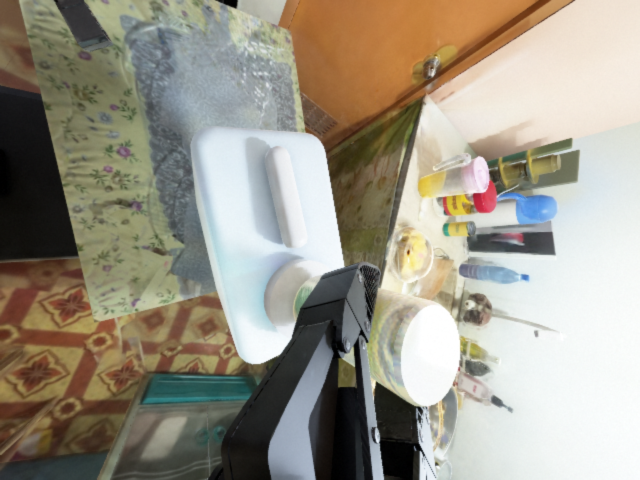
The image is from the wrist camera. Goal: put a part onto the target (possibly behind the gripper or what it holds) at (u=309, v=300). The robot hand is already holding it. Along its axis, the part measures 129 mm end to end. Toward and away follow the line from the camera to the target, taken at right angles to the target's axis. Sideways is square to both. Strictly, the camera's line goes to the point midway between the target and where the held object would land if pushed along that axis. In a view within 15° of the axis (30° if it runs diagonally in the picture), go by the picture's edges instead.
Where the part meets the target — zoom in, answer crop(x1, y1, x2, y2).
crop(270, 220, 530, 480)
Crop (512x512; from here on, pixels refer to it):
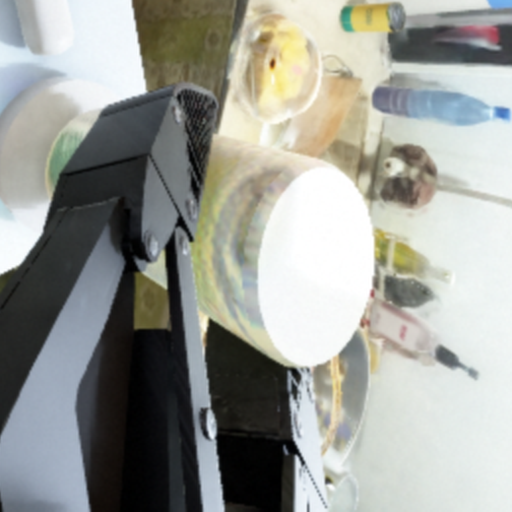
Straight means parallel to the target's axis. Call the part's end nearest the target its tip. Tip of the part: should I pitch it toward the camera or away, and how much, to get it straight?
Toward, 5°
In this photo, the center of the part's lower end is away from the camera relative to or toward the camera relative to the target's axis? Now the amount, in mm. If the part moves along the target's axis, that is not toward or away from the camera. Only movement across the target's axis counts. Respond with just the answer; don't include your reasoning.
Away, 2.1 mm
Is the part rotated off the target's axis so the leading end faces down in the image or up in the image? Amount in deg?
Down, 2°
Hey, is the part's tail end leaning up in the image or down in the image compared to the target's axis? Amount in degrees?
Up, 2°
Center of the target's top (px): (77, 158)
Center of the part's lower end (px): (102, 168)
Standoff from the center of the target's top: 25.7 mm
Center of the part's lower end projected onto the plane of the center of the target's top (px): (80, 157)
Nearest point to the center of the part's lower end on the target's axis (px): (98, 169)
